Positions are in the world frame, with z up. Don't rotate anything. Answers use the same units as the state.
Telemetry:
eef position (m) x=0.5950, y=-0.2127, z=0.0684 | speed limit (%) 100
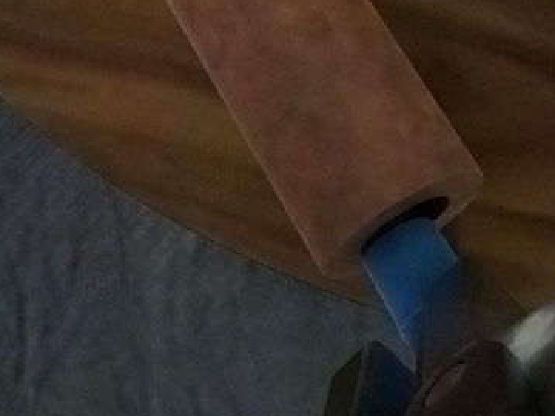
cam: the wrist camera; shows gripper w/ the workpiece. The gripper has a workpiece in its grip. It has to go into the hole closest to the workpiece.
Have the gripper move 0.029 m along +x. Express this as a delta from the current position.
x=0.0290, y=0.0000, z=0.0000
